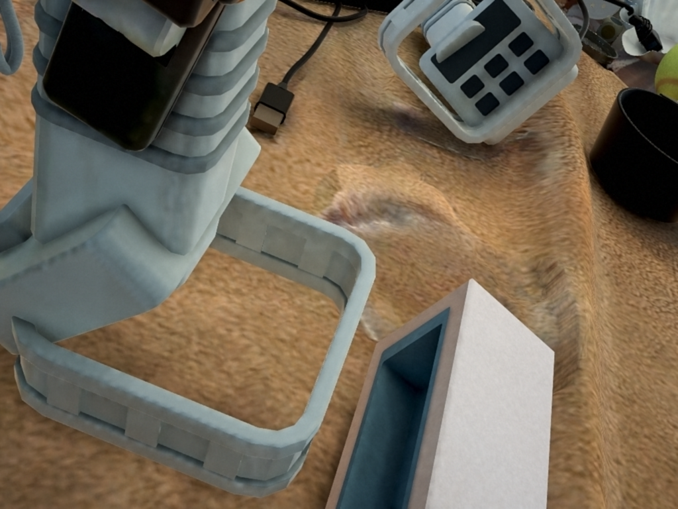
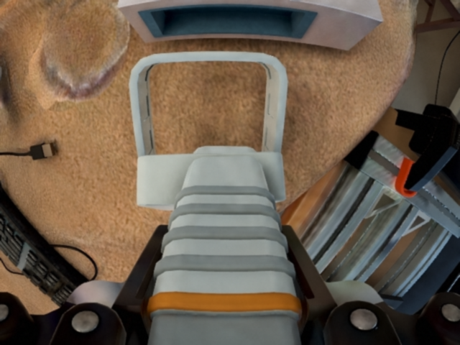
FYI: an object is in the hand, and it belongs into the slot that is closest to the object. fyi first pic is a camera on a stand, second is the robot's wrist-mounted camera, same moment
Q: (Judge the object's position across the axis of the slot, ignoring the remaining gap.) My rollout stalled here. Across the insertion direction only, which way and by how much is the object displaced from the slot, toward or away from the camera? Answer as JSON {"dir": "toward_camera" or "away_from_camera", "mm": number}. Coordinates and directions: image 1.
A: {"dir": "away_from_camera", "mm": 6.1}
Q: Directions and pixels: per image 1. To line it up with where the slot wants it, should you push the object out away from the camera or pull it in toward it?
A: Pull in
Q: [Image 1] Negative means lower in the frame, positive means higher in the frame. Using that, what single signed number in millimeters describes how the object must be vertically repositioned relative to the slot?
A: -7.1 mm
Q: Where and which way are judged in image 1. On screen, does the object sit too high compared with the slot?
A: Yes
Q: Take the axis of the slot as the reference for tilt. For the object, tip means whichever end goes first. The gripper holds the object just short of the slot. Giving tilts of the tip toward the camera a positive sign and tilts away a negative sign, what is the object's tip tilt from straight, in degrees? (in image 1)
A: +18°
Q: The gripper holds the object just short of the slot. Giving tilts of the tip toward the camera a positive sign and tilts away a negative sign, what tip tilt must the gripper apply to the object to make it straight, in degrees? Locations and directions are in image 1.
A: -18°
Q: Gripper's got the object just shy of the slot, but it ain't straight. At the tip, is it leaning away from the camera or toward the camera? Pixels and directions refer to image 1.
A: Toward
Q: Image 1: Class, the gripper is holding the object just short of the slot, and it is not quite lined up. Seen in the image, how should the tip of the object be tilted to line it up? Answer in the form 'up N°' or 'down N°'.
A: down 17°
